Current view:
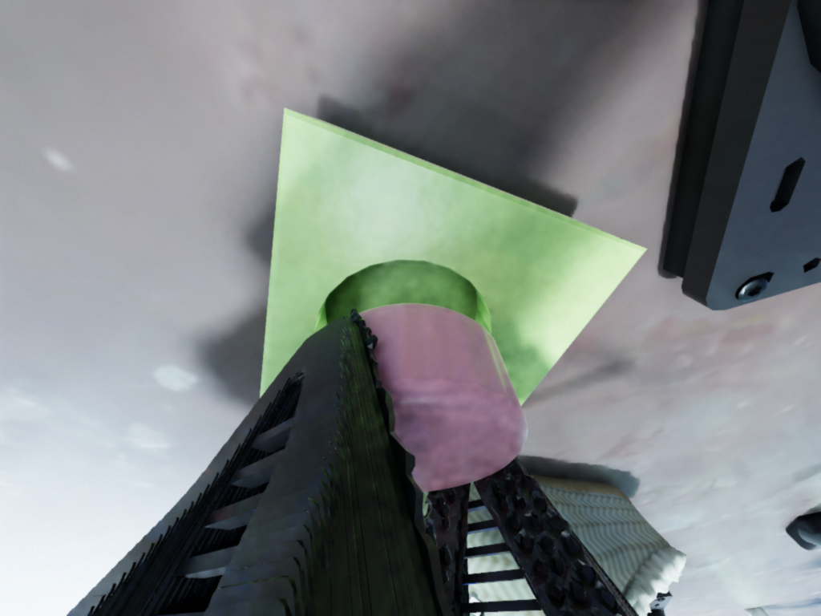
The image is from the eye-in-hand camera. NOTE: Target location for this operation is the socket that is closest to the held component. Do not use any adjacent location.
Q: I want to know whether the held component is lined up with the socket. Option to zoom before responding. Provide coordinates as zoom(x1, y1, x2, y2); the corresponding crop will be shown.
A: zoom(210, 170, 560, 520)
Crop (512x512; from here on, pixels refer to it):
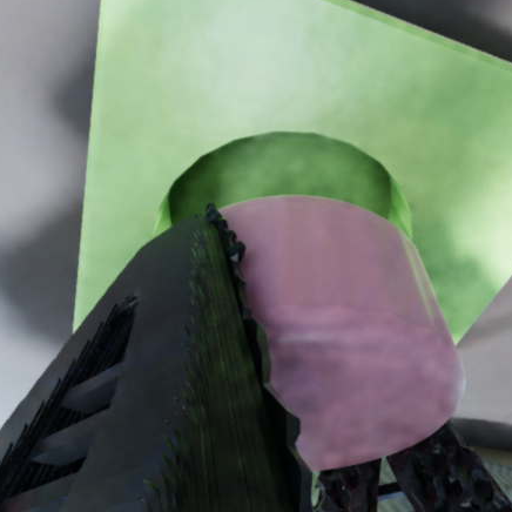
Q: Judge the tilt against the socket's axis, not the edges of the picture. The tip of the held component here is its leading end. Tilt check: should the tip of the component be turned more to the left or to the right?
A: left
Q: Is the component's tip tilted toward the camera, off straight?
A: Yes.
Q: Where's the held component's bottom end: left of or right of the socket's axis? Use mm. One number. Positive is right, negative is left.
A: -0.3
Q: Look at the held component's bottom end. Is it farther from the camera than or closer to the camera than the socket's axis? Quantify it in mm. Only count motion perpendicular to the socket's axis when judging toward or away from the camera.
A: 3.5 mm farther
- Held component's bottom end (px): (287, 289)
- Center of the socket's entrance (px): (285, 251)
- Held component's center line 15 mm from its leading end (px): (291, 359)
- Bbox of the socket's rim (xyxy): [152, 131, 412, 337]
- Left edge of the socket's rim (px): (156, 263)
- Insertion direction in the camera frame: [-0.07, -0.52, 0.85]
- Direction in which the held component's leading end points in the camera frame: [-0.05, -0.66, 0.75]
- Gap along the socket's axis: 7.7 mm
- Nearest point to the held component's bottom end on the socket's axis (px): (287, 276)
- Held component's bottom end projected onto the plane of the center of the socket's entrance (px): (285, 264)
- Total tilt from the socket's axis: 10°
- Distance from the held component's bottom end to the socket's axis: 3.5 mm
